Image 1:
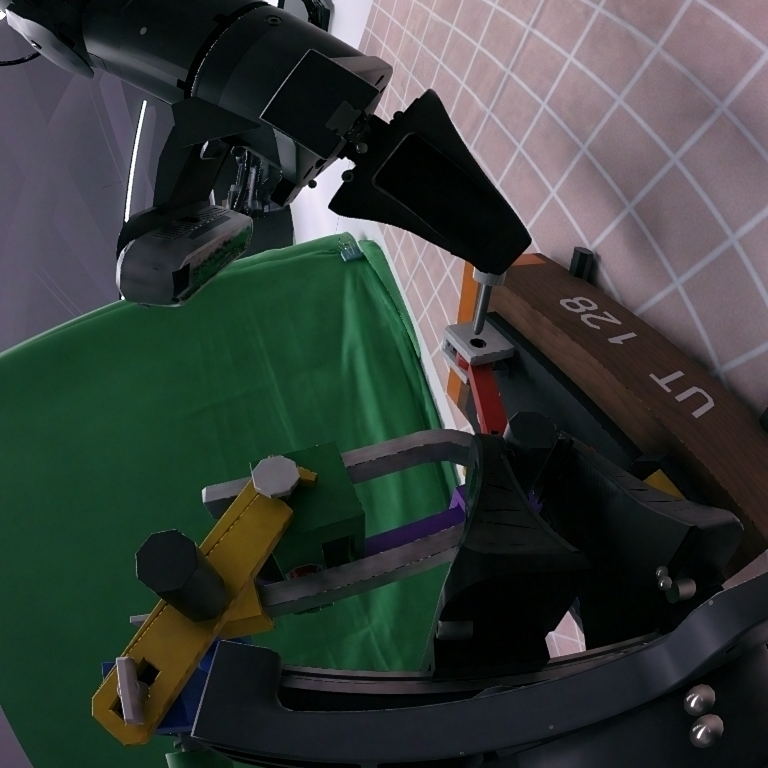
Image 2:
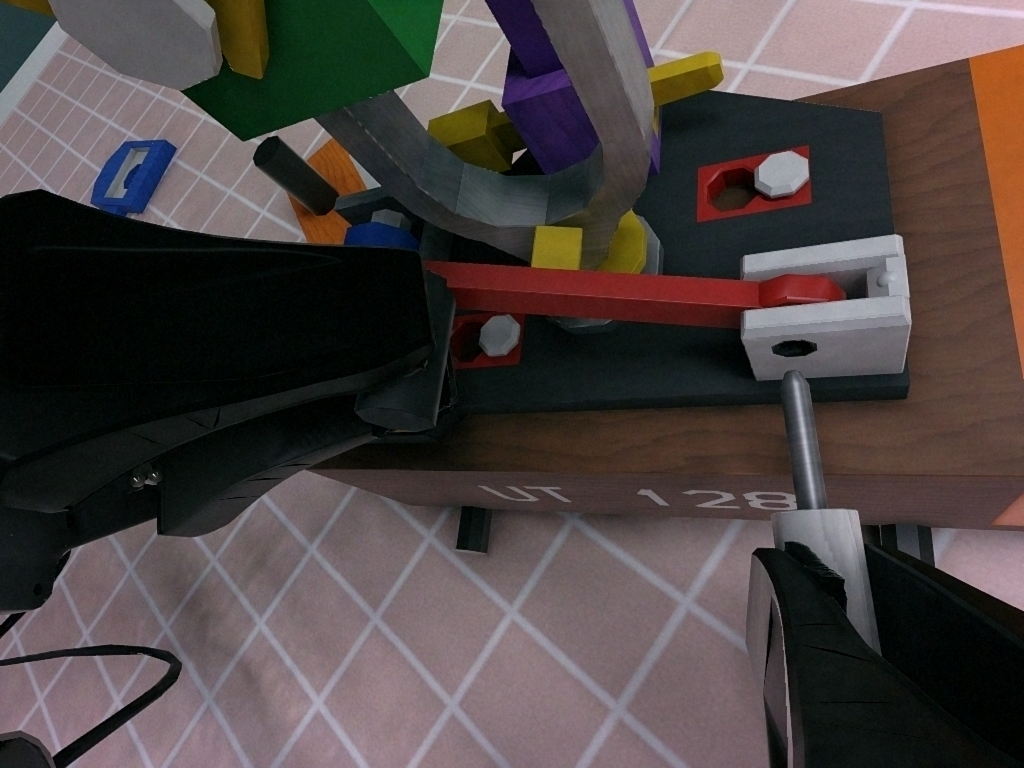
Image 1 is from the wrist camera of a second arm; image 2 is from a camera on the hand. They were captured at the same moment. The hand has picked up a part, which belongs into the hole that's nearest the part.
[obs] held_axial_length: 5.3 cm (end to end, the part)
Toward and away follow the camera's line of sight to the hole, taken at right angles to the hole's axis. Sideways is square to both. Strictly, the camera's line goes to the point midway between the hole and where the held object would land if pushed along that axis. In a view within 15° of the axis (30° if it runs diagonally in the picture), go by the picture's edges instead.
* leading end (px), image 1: (476, 334)
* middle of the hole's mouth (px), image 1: (478, 343)
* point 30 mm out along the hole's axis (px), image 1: (488, 286)
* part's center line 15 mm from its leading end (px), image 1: (483, 304)
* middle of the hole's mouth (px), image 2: (794, 348)
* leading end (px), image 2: (792, 371)
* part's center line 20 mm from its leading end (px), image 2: (807, 477)
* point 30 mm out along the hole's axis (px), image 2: (799, 501)
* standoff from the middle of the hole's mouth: 5.7 mm
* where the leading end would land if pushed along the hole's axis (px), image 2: (791, 343)
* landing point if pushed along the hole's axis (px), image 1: (474, 344)
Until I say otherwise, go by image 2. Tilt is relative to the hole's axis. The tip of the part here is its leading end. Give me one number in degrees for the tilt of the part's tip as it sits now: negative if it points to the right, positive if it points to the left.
+6°
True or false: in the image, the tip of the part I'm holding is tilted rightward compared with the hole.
False
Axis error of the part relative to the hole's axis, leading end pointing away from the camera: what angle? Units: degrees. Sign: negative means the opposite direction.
-7
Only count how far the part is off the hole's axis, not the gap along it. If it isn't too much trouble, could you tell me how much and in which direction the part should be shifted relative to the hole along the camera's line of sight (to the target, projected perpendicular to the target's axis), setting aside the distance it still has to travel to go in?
2.3 mm away from the camera
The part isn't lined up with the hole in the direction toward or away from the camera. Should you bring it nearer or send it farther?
Farther
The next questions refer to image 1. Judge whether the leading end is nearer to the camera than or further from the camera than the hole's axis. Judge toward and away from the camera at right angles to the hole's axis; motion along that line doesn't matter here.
nearer
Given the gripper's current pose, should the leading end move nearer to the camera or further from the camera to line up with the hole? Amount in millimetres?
1.7 mm further
